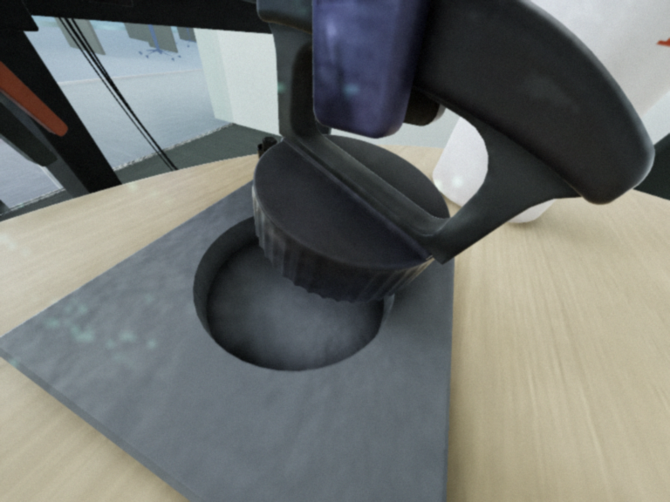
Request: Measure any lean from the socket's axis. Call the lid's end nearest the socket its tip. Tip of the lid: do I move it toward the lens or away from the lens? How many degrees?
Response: Toward the lens, 6°

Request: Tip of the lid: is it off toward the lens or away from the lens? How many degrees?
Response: Away from the lens, 6°

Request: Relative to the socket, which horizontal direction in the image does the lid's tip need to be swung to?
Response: Right

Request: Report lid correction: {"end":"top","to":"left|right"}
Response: {"end":"top","to":"left"}

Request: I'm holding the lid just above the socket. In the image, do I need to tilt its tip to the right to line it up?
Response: Yes

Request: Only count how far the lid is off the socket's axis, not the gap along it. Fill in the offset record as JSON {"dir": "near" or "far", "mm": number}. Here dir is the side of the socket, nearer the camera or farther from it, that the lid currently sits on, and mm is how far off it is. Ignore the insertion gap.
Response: {"dir": "far", "mm": 17.5}

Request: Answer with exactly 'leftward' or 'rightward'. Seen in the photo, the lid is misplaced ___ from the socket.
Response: rightward
